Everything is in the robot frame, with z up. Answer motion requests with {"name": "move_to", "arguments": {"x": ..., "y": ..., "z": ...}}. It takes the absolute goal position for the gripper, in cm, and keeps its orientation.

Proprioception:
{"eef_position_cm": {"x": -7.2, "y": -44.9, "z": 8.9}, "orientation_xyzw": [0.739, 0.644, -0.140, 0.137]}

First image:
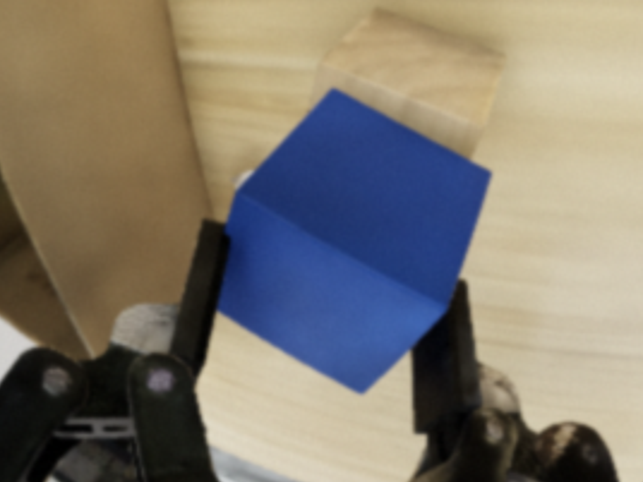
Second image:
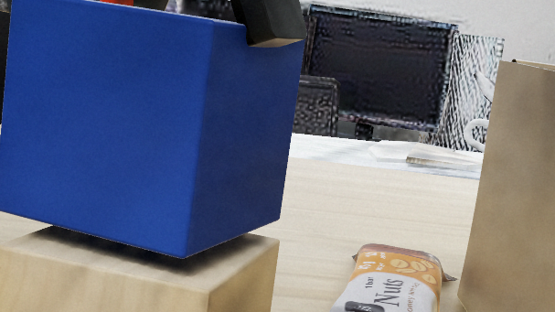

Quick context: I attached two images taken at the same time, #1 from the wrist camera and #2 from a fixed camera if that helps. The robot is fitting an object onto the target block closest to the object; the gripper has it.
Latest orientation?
[0.739, 0.644, -0.140, 0.137]
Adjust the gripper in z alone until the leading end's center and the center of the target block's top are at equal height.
{"name": "move_to", "arguments": {"x": -7.2, "y": -44.9, "z": 8.4}}
